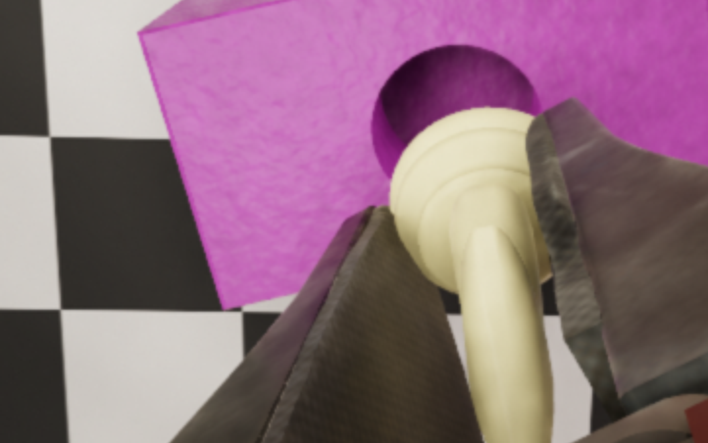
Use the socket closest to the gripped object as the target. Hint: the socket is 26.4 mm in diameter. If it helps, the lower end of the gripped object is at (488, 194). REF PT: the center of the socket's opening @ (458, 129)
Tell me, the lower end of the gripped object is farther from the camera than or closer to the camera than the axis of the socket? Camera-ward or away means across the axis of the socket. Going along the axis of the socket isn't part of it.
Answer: Farther
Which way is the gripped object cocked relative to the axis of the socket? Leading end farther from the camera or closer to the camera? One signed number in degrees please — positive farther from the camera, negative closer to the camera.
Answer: -10
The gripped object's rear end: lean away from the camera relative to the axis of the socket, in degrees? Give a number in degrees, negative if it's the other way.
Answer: 10
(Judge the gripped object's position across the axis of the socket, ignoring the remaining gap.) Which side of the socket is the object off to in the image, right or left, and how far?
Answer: Right, 3.6 mm
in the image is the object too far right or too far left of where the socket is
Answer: too far right
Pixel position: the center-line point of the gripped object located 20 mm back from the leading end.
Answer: (497, 277)
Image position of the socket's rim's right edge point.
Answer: (544, 124)
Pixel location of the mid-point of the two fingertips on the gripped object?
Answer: (518, 251)
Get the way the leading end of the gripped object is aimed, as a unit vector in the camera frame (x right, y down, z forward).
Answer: [-0.07, -0.42, 0.91]
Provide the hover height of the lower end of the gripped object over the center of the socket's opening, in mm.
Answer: 29.9
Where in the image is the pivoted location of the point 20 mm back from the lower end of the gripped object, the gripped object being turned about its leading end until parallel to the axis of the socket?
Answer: (493, 249)
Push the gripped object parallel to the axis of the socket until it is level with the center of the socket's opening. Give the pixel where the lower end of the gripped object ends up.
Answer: (481, 133)
